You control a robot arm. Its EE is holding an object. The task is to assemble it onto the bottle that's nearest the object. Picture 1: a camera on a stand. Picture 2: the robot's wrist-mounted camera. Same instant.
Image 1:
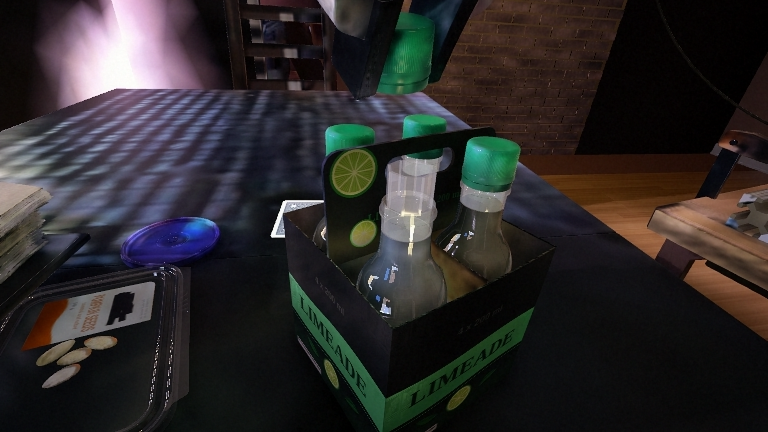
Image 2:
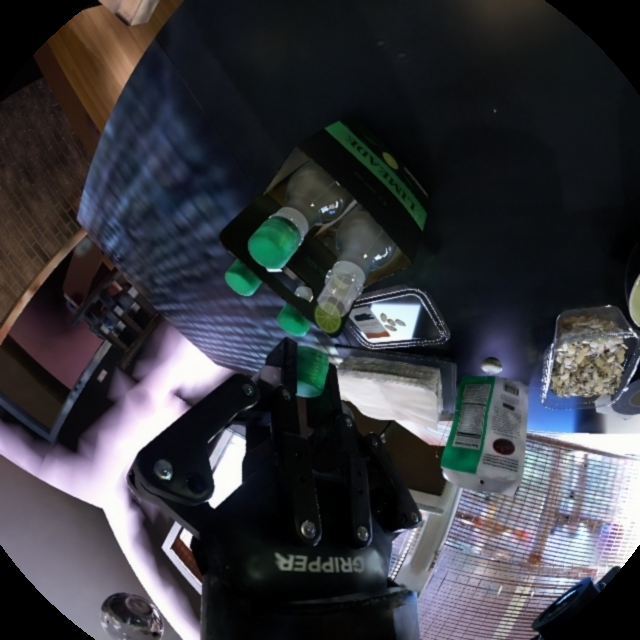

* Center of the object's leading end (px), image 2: (308, 357)
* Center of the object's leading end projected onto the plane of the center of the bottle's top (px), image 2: (330, 314)
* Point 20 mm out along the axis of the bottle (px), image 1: (415, 120)
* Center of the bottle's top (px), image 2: (332, 305)
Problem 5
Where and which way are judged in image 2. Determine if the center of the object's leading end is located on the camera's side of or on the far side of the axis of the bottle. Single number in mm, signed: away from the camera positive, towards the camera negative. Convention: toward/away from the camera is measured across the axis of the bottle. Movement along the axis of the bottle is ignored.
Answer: 9.8
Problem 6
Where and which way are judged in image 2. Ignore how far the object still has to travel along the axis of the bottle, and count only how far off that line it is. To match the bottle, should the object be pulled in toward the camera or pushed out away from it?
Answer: Pulled in
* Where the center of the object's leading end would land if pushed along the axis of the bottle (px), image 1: (389, 163)
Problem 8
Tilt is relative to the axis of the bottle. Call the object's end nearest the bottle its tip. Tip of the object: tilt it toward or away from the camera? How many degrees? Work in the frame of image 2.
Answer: Toward, 7°
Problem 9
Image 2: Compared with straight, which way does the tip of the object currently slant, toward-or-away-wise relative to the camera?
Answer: Away from the camera
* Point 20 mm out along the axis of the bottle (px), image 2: (319, 331)
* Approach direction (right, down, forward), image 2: [0.41, -0.76, 0.50]
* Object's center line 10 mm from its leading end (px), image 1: (396, 53)
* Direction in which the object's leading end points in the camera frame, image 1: [-0.04, 0.73, 0.68]
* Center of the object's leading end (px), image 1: (394, 80)
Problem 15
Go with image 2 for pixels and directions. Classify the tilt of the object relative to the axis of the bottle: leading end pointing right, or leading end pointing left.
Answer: Left
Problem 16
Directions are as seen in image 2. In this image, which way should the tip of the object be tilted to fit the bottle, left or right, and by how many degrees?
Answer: Right, 11 degrees
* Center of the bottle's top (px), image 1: (411, 168)
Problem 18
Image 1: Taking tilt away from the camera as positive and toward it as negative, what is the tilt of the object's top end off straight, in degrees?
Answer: -13°
